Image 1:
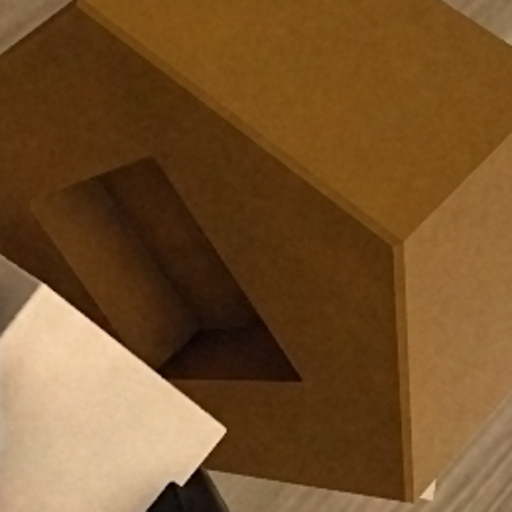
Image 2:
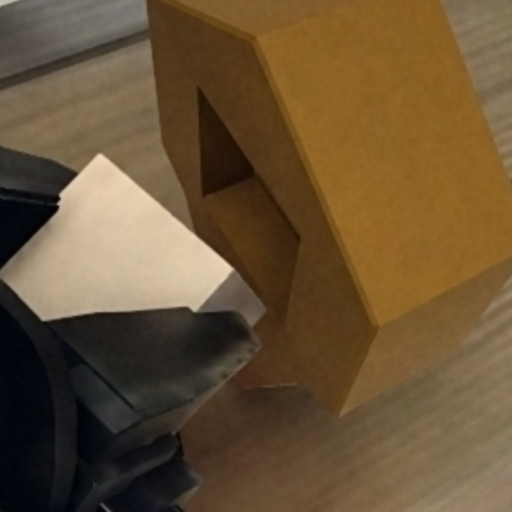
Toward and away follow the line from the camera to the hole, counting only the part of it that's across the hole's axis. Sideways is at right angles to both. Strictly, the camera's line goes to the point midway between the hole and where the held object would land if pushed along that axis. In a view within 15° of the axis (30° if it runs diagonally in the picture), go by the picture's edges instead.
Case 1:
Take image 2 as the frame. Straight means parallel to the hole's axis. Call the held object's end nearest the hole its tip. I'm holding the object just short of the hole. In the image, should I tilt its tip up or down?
Down
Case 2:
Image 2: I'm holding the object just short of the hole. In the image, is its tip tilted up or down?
Up
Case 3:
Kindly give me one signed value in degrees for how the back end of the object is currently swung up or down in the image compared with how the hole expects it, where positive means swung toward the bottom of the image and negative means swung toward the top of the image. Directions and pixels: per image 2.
+23°
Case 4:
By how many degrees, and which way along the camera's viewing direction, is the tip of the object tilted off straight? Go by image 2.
9° toward the camera
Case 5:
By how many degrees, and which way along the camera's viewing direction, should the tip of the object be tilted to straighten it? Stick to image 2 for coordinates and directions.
9° away from the camera
